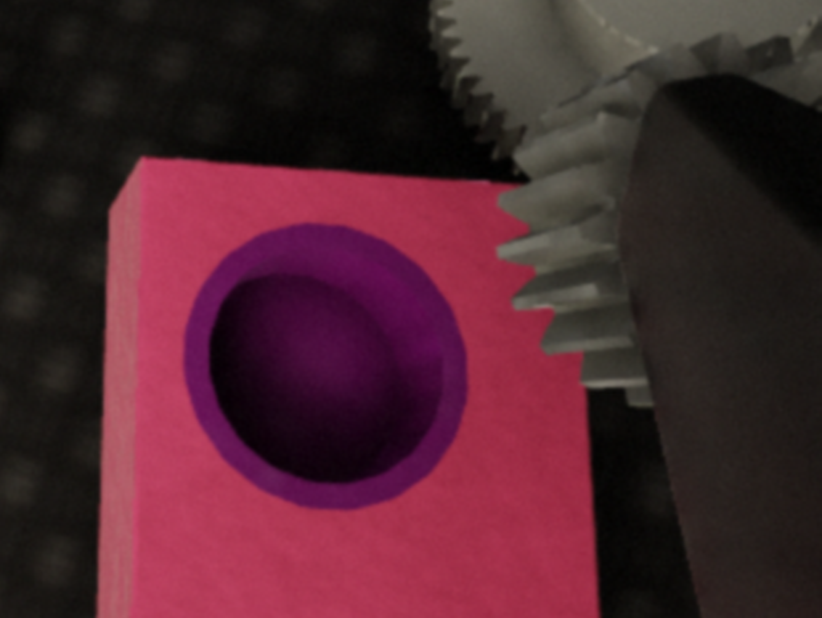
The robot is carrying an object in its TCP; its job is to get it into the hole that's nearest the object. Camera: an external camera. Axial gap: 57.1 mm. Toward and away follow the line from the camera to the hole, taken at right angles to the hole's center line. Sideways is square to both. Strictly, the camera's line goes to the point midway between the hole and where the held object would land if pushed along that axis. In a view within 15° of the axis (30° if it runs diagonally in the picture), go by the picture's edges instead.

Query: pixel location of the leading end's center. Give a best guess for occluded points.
x=658, y=239

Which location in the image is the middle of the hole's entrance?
x=326, y=363

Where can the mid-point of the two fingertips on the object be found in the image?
x=806, y=142

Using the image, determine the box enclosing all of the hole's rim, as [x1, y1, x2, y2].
[209, 247, 442, 483]

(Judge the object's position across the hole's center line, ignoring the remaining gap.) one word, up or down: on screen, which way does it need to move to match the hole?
up

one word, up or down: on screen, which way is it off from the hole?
down

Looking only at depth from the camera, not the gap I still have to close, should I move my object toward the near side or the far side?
Toward the near side.

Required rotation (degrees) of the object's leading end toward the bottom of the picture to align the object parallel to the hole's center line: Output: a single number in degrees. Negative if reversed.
7

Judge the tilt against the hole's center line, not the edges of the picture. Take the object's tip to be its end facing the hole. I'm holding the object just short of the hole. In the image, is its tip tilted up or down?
Up
